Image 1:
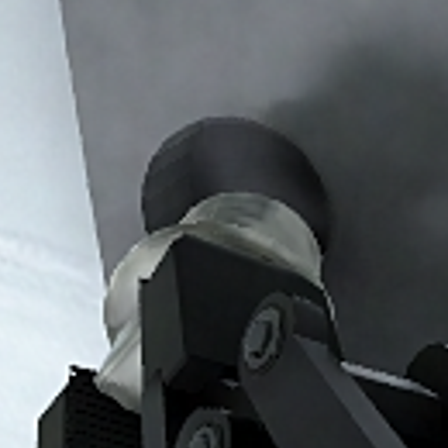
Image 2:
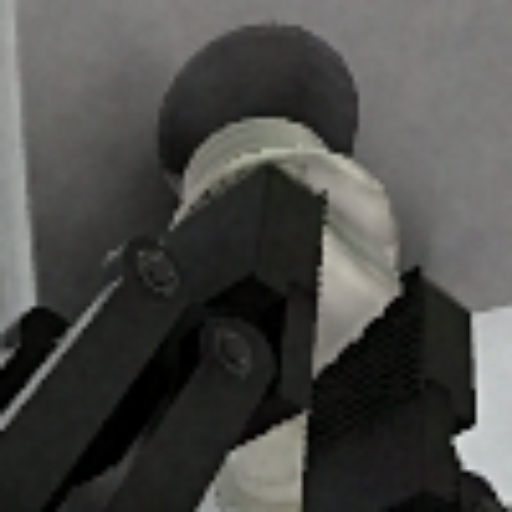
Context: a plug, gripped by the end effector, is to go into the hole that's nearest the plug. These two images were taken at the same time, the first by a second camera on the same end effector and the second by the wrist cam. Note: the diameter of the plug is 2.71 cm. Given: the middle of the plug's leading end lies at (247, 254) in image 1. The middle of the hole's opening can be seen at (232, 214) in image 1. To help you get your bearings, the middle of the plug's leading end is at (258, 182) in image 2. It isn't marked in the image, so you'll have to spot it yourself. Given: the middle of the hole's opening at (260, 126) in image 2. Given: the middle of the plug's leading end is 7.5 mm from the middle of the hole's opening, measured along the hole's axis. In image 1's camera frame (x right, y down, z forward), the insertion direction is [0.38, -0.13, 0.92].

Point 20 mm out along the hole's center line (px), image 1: (174, 264)
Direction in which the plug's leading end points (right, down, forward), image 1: [0.24, -0.30, 0.92]
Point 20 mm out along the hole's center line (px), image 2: (320, 181)
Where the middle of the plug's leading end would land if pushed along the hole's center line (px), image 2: (237, 161)
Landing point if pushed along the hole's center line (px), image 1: (266, 236)
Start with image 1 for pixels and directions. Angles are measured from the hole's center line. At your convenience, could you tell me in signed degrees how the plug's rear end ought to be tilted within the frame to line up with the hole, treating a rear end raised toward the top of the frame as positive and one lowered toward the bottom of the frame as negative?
+10°
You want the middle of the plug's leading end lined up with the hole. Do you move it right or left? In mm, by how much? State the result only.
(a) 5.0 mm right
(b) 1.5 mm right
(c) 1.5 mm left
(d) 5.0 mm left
d
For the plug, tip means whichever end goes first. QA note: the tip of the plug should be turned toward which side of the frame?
Right
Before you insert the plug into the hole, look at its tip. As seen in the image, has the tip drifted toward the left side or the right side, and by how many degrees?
The left side, 8 degrees
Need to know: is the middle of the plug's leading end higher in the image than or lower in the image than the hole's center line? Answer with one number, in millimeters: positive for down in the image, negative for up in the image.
2.5
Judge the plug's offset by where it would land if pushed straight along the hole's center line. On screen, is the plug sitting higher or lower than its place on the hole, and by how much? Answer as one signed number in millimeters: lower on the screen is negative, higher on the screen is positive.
-2.5 mm
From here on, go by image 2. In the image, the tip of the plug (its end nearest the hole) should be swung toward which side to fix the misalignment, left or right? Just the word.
left
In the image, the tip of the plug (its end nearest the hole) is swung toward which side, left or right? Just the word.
right
